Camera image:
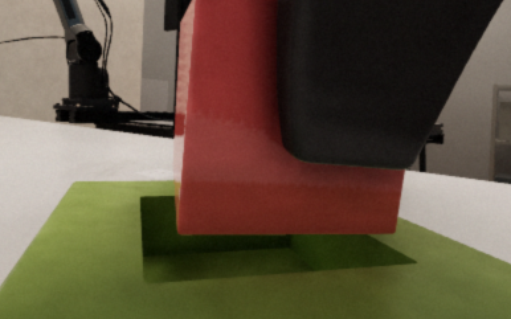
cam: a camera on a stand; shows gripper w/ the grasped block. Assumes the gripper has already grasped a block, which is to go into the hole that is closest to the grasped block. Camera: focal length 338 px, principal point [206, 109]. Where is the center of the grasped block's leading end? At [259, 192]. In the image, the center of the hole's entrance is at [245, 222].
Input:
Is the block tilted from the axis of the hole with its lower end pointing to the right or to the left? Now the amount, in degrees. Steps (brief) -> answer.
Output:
Lower end at [259, 192]
30 mm back along its center line: [271, 63]
If it were straight, that would be at [265, 64]
The difference has a component of 5.9 px to the right
At about 4.46 px/mm, that's 5.9 / 4.46 = 1.3 mm
Its upper end leans asin(1.3 / 30) = 2° that way, so its lower end points to the left
Final answer: Left, 2°

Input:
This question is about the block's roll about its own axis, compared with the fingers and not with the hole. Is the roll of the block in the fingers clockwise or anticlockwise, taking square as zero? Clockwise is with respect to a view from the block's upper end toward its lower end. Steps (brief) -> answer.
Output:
Across its lower end, its midline runs from [173, 191] to [340, 193]
Square in the fingers, that would run from [173, 193] to [338, 192]
So it's rolled about 3° clockwise
Final answer: Clockwise

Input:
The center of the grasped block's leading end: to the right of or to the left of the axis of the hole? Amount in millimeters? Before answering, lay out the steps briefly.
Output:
Lower end at [259, 192], hole at [245, 222]
Gap along the axis ≈ 5.1 mm
Pushed straight in, it lands at [258, 214]
Its miss has a component of 12.9 px to the right
Scale that way ≈ 4.49 px/mm
Offset = 12.9 / 4.49 = 2.9 mm
Final answer: Right, 2.9 mm

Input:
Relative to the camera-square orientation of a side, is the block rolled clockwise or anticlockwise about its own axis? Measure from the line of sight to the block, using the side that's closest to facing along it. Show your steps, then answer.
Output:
Across its lower end, its midline runs from [173, 191] to [340, 193]
Square to the camera, that would run from [176, 182] to [350, 204]
So it's rolled about 19° anticlockwise
Final answer: Anticlockwise

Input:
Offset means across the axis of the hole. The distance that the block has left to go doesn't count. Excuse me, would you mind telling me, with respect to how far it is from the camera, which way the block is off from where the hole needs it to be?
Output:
Too far from the camera

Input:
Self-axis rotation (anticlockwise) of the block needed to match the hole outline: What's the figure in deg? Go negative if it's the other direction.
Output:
5

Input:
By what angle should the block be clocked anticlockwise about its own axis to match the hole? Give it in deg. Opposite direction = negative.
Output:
5

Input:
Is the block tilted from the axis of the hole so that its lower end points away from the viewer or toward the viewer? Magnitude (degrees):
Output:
Away, 7°

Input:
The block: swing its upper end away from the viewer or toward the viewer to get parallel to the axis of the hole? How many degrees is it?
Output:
Away, 7°
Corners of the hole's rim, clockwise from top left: [137, 196], [292, 193], [419, 263], [144, 284]
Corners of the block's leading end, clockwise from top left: [170, 165], [304, 168], [397, 235], [177, 237]
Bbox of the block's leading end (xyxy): [170, 165, 397, 237]
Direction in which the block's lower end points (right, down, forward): [-0.07, 0.99, 0.13]
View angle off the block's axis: 70°
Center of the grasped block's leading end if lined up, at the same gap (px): [246, 198]
